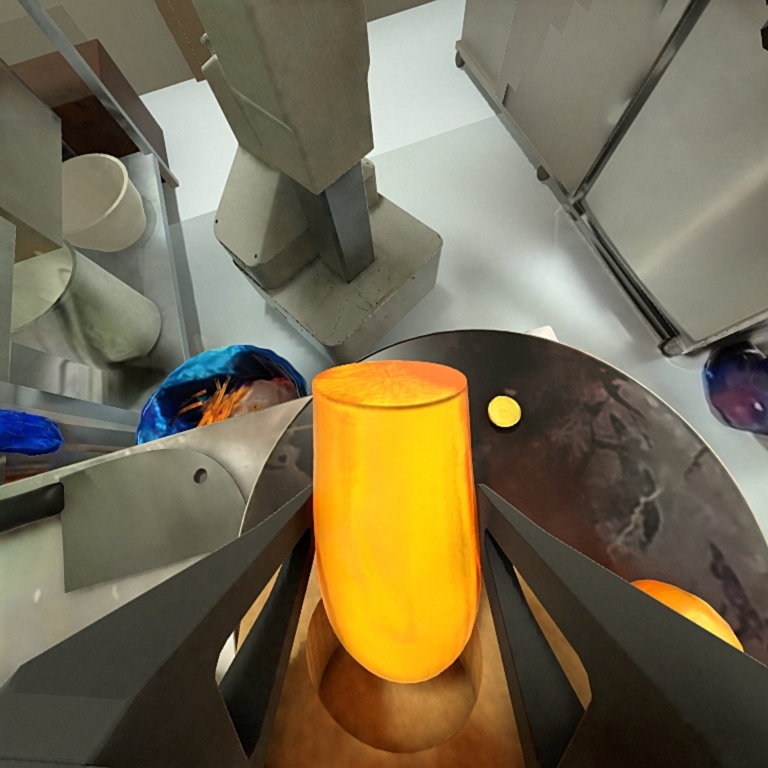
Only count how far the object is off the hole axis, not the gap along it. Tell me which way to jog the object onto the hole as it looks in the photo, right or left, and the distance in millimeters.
Left, 3.3 millimeters

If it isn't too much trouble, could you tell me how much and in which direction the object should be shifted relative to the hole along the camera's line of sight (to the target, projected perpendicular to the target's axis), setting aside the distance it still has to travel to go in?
7.9 mm toward the camera

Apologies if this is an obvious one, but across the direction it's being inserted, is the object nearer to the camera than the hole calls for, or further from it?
further

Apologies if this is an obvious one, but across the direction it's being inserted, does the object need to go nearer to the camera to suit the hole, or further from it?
nearer
